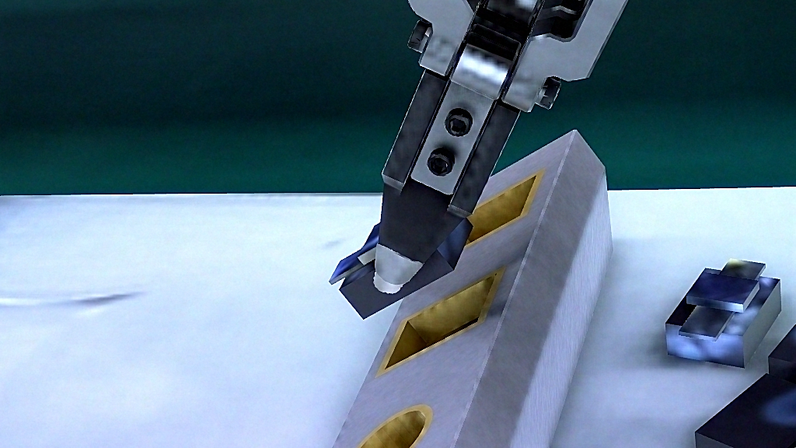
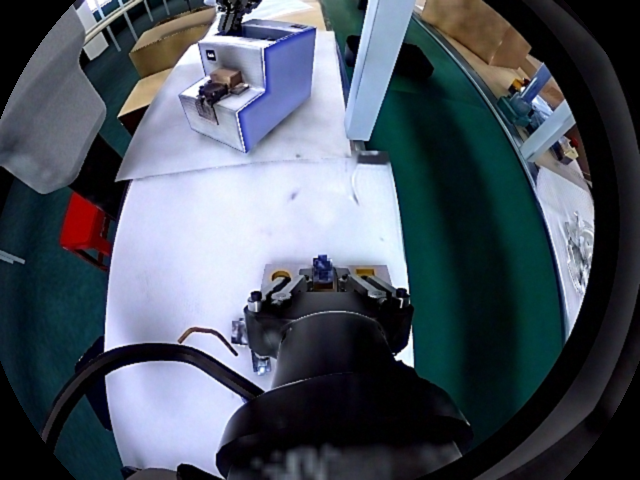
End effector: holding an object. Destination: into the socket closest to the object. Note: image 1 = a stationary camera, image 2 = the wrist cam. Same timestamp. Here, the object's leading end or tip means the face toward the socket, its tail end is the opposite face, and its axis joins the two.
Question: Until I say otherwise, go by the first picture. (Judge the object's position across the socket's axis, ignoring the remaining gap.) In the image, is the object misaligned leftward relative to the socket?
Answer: No
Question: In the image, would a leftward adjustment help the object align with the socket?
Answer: Yes
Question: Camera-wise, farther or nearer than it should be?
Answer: Nearer
